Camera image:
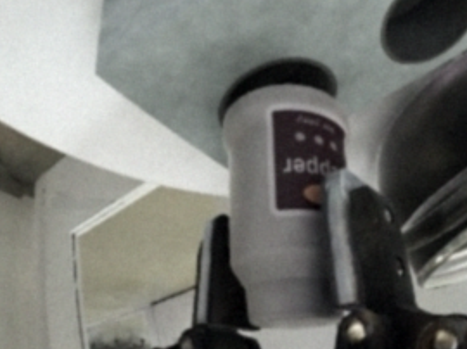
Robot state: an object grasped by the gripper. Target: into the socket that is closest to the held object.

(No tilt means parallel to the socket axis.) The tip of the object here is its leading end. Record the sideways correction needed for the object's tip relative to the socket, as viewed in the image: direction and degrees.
Left, 15.5°
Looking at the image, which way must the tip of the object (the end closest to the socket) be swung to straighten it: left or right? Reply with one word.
left
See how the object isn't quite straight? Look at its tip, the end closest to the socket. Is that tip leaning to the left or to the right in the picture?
Right
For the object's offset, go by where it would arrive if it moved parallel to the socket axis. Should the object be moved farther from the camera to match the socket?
Yes
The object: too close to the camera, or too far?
Too close
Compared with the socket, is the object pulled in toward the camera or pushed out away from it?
Pulled in
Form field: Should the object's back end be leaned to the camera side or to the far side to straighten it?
The back end should be leaned 3.6° to the far side.
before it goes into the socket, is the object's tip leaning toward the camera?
no
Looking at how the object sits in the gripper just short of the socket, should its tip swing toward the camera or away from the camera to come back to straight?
Its tip should swing 3.6° toward the camera.
